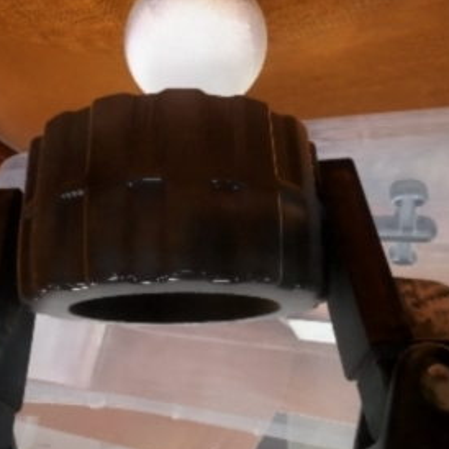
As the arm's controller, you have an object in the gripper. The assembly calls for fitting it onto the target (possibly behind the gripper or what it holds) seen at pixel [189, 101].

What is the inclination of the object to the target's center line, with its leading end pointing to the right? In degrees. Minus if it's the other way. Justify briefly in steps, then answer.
Leading end at (172, 162)
30 mm back along its center line: (174, 302)
If it were straight, that would be at (157, 301)
The difference has a component of 16.5 px to the right
At about 5.14 px/mm, that's 16.5 / 5.14 = 3.2 mm
Its rear end leans asin(3.2 / 30) = 6° that way, so its leading end points to the left
=> -6

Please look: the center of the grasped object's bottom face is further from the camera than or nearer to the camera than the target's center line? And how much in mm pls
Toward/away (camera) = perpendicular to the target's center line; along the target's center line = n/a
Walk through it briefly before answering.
Leading end at (172, 162), target at (189, 101)
Gap along the axis ≈ 17.8 mm
Pushed straight on, it lands at (179, 94)
Its miss has a component of 5.8 px nearer to the camera
Scale that way ≈ 2.26 px/mm
Offset = 5.8 / 2.26 = 2.6 mm
=> nearer, 2.6 mm

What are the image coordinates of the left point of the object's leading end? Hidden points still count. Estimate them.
(32, 162)

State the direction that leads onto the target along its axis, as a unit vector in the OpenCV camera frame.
[0.10, -0.90, 0.44]

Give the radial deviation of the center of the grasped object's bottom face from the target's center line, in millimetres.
3.7 mm
